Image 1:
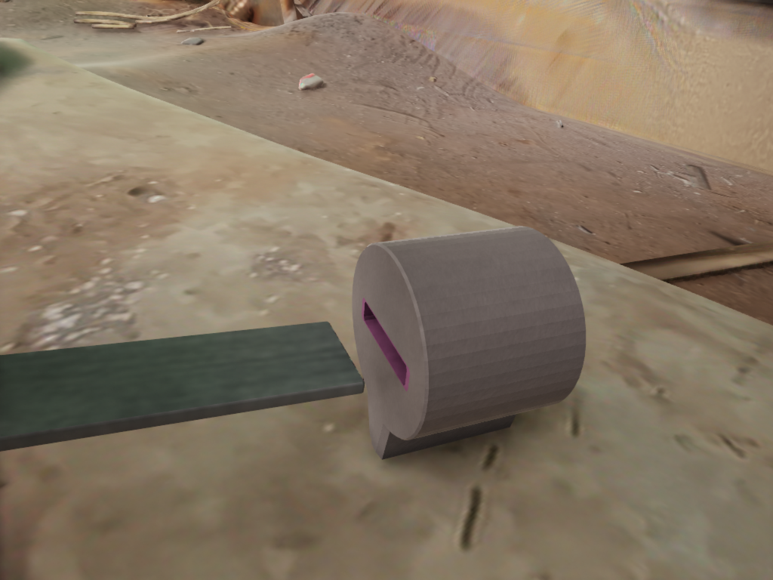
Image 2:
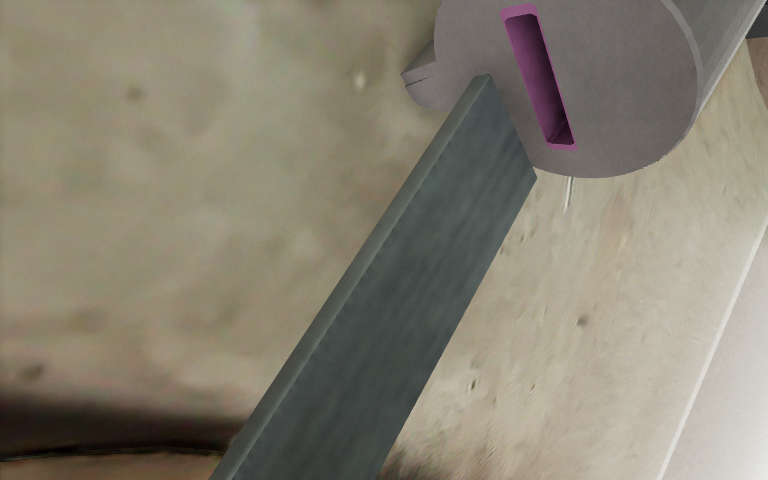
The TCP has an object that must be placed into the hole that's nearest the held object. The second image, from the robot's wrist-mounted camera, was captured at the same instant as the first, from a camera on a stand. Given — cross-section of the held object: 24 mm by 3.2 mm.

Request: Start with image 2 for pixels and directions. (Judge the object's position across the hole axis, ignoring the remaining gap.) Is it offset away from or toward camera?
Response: Away
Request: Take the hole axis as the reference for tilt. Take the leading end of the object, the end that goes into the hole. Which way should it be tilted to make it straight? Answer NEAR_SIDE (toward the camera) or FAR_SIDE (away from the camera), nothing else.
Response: NEAR_SIDE
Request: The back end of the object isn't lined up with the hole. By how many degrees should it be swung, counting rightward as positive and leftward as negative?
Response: -5°
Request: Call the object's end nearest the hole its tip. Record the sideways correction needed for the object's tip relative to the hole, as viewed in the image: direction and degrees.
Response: Right, 5°
